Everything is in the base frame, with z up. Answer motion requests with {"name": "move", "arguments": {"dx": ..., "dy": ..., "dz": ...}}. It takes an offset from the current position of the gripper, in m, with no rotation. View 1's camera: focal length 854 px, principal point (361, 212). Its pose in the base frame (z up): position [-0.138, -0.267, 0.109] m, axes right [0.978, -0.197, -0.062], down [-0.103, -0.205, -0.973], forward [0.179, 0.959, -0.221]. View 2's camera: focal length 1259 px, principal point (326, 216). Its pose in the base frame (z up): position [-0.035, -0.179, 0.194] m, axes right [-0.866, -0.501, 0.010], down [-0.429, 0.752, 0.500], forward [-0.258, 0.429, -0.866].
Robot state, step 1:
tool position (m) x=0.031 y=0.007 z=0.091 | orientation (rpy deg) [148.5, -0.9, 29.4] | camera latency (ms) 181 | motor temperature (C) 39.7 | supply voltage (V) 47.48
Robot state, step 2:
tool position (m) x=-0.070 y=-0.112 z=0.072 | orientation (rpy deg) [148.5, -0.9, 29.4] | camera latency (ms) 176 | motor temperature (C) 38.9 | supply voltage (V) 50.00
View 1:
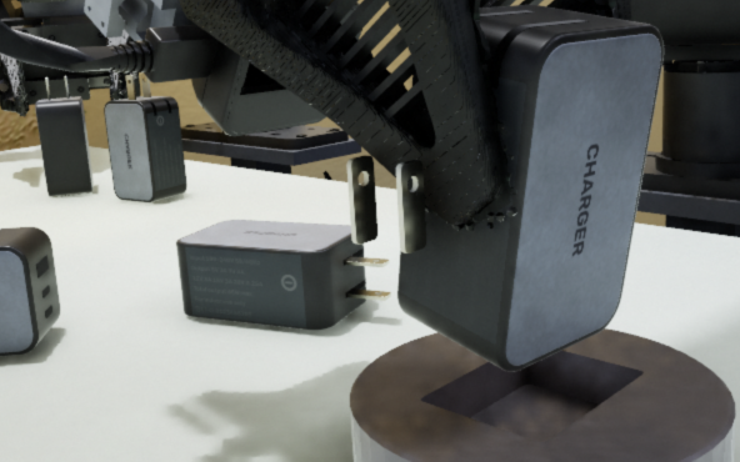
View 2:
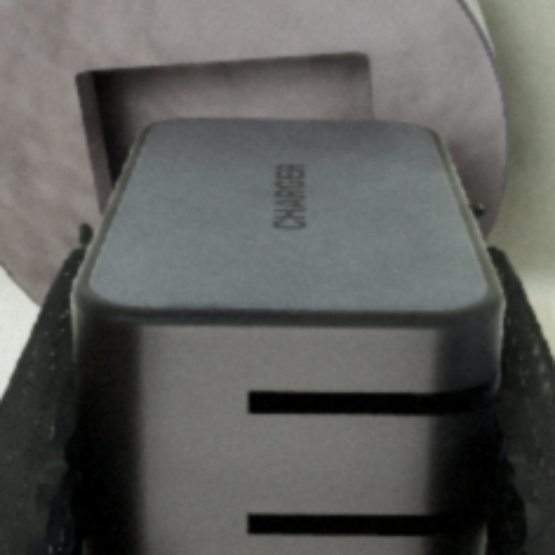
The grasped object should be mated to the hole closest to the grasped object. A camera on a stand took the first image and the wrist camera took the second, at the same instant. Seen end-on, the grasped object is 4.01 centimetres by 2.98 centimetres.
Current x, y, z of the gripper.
x=-0.070 y=-0.112 z=0.072

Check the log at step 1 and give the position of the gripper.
x=0.031 y=0.007 z=0.091

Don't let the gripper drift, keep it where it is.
{"name": "move", "arguments": {"dx": 0.000, "dy": 0.000, "dz": 0.000}}
